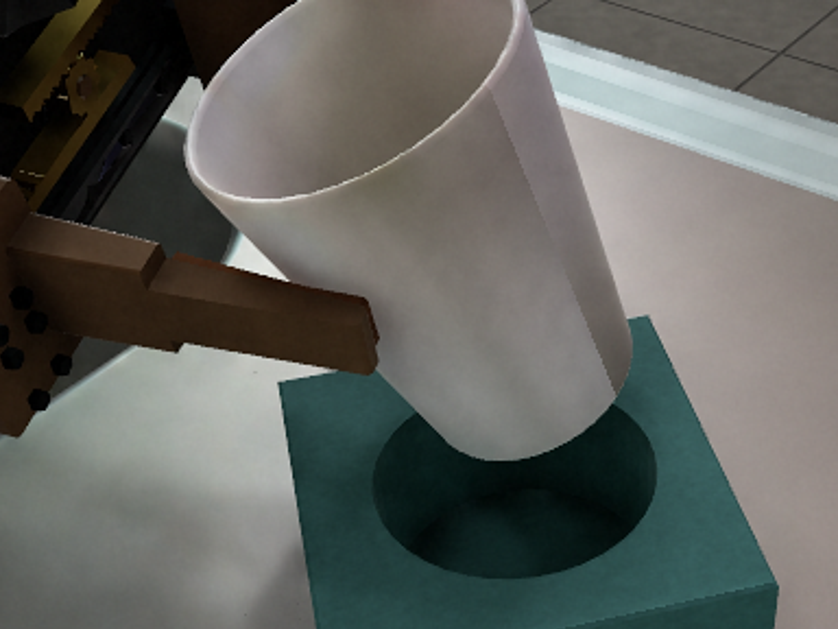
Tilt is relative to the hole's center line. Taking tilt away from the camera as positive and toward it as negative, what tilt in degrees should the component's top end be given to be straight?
+5°
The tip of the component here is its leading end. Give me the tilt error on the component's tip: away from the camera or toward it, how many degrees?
Away from the camera, 5°
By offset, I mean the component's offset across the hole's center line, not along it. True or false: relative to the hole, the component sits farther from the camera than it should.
True
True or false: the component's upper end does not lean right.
true
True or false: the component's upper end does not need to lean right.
false
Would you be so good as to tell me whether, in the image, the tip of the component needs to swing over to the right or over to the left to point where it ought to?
It needs to swing 20° over to the left.
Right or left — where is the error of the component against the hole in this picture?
Right
